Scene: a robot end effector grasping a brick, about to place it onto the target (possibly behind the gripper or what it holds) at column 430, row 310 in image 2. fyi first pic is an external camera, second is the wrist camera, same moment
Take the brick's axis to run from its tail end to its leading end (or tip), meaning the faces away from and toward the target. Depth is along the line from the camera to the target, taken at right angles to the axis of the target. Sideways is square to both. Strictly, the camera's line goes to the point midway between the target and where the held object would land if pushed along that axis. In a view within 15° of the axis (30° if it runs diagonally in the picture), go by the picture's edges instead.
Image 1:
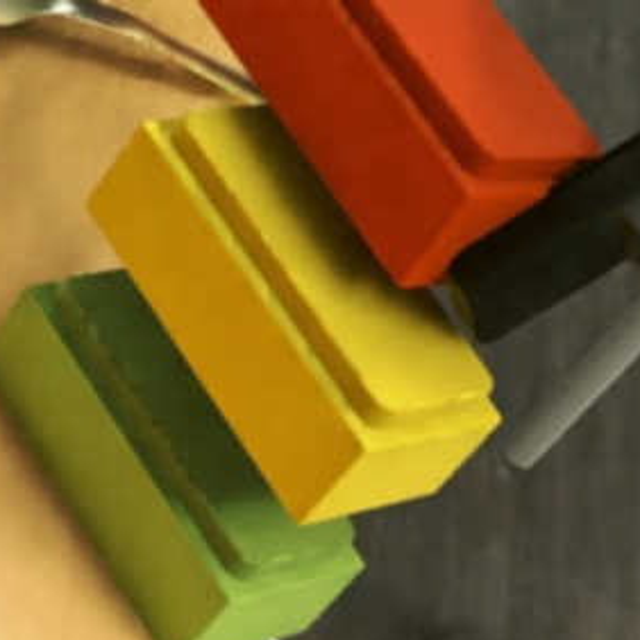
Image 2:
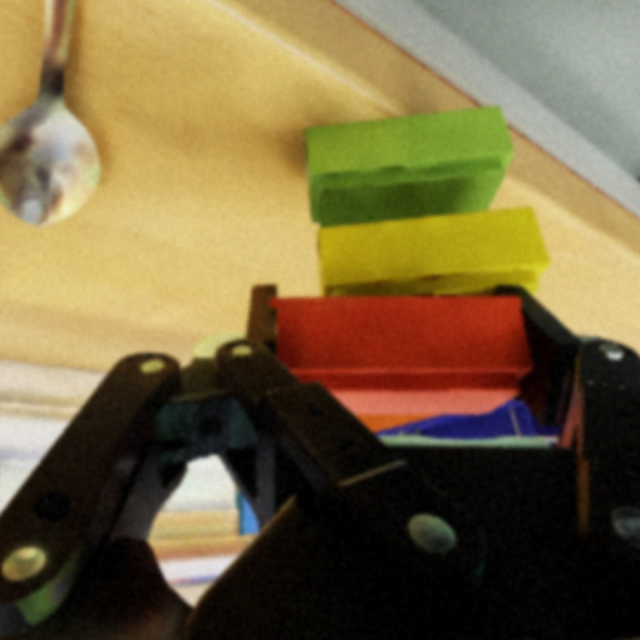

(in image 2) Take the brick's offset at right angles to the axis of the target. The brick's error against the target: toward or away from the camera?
Toward

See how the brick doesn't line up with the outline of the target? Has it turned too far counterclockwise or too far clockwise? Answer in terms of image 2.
clockwise

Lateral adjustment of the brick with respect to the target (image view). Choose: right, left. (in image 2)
Right

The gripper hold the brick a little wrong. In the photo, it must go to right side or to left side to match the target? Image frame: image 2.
Right side

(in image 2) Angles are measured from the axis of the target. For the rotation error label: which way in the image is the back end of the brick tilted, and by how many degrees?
Left, 3°

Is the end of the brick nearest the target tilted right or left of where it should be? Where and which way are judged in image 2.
right

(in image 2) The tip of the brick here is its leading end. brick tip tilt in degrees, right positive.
3
